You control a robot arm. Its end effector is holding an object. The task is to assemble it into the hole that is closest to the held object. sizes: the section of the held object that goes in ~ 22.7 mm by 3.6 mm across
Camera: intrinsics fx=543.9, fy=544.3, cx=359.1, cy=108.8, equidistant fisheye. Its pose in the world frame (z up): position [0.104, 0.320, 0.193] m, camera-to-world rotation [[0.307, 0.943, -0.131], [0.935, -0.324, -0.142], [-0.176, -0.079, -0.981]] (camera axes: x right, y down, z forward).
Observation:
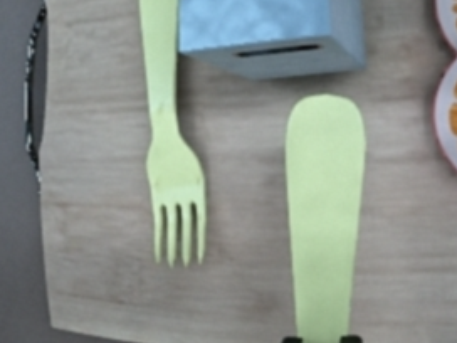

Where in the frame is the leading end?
[325, 94]
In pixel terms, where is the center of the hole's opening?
[277, 50]
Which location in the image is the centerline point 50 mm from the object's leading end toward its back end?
[327, 269]
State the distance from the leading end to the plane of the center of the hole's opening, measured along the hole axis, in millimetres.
15 mm
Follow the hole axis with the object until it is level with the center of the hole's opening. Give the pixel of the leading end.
[322, 41]
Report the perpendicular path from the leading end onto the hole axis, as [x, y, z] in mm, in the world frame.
[-4.0, -15.4, -6.5]
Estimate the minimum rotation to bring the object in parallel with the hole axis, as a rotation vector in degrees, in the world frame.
[0, 0, 3]
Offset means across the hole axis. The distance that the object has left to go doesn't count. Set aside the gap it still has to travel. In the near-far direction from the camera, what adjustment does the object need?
Move it farther from the camera.
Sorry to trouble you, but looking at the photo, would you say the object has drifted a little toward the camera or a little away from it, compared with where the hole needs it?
toward
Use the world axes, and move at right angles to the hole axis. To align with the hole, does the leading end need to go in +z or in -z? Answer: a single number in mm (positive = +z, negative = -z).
-7
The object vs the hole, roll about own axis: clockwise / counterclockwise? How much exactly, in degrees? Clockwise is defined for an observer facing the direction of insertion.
clockwise, 9°
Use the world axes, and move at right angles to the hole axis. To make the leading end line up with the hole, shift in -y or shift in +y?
-y
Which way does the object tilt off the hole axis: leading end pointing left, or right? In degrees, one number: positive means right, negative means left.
3
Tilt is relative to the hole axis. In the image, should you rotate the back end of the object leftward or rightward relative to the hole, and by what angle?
Rightward, 3°
